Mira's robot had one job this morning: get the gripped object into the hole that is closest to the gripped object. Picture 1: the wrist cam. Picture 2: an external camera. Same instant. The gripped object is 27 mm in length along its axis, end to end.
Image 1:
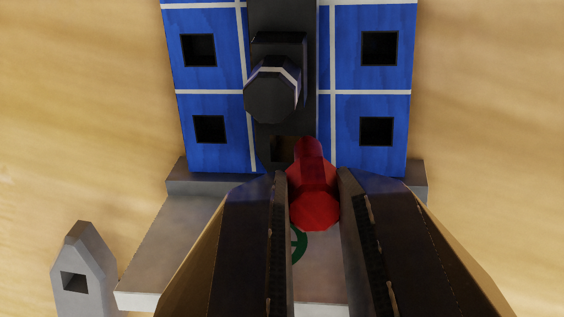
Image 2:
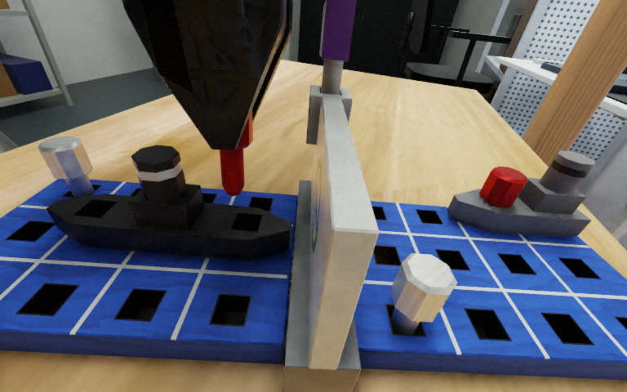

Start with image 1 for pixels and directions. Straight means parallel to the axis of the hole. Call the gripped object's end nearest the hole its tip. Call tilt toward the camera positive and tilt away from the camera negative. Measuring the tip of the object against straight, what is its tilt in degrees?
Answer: -3°

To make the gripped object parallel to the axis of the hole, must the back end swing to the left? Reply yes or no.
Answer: Yes

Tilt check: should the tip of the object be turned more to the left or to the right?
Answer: right

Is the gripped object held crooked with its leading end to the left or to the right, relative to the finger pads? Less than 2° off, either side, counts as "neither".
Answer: neither

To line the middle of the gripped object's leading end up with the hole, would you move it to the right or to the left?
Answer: Left

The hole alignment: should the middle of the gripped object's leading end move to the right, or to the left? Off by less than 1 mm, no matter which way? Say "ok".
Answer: Left

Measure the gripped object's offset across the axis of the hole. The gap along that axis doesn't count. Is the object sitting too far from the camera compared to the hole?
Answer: No

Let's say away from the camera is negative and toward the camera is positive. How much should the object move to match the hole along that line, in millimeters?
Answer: -6.3 mm
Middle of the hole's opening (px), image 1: (285, 149)
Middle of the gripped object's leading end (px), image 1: (307, 143)
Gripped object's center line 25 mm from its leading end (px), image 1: (314, 205)
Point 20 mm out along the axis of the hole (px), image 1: (273, 195)
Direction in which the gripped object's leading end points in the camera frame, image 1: [-0.01, -0.50, 0.87]
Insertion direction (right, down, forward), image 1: [0.14, -0.51, 0.85]
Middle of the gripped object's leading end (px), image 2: (233, 193)
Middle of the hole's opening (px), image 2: (247, 222)
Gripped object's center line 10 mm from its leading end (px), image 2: (232, 161)
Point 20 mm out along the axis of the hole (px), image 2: (243, 161)
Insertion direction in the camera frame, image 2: [-0.09, 0.81, 0.57]
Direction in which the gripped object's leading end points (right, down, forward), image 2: [-0.08, 0.89, 0.45]
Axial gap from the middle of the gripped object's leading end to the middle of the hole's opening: 5.6 mm
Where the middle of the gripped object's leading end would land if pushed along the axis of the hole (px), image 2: (235, 208)
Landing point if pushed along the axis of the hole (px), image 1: (309, 131)

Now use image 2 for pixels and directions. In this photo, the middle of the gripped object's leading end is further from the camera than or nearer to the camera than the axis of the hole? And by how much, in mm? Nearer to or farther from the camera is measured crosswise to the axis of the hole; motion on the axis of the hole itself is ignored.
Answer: Further, 7.2 mm

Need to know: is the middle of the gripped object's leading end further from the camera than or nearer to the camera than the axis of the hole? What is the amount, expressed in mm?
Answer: Further, 7.2 mm
